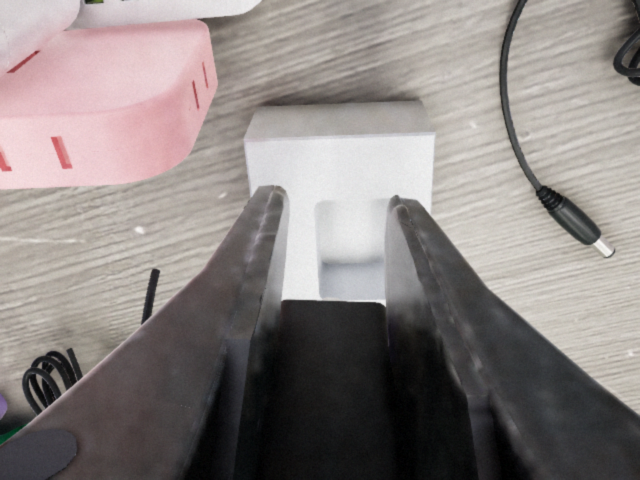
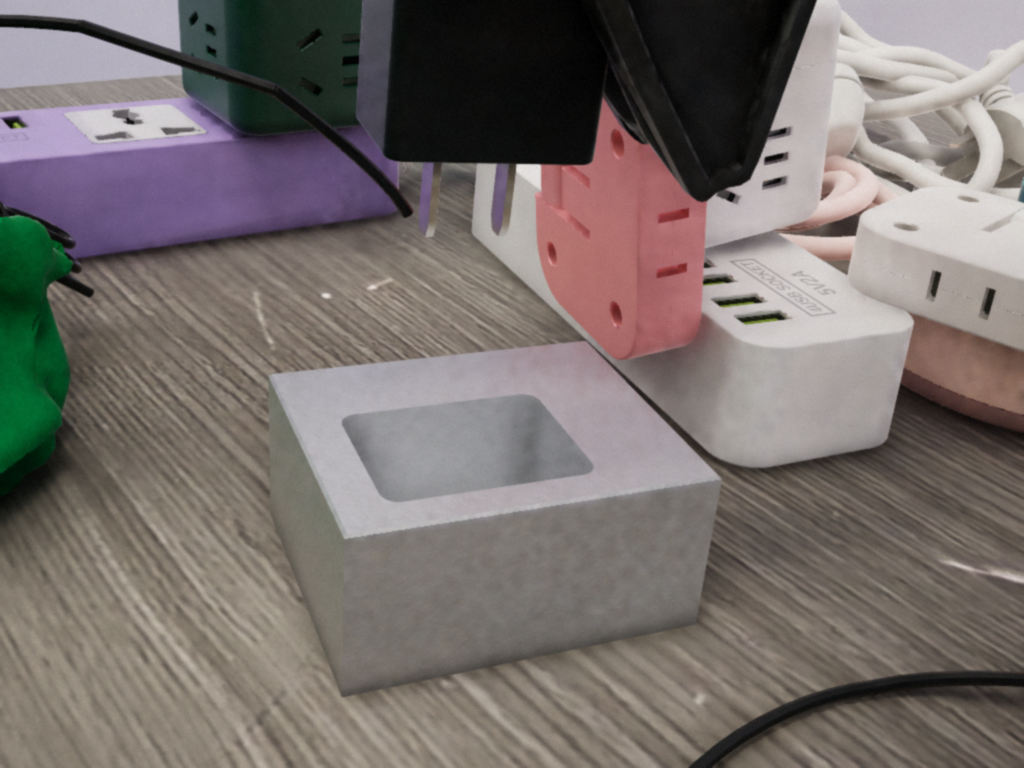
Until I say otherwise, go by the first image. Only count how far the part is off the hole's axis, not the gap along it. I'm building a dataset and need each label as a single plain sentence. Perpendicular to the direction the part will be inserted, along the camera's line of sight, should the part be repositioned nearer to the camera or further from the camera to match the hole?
It should be repositioned further from the camera.
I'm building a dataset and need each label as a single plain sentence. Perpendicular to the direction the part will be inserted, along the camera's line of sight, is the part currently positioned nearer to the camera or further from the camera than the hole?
It is positioned nearer to the camera.
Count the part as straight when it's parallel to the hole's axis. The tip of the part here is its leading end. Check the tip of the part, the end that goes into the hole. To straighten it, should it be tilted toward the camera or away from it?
Toward the camera
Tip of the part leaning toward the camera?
No
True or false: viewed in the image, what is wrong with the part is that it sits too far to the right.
False
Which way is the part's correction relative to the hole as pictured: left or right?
Right
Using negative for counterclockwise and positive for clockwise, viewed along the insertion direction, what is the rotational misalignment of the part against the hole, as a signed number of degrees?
+4°
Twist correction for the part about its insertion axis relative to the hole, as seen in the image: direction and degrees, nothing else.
counterclockwise 4°
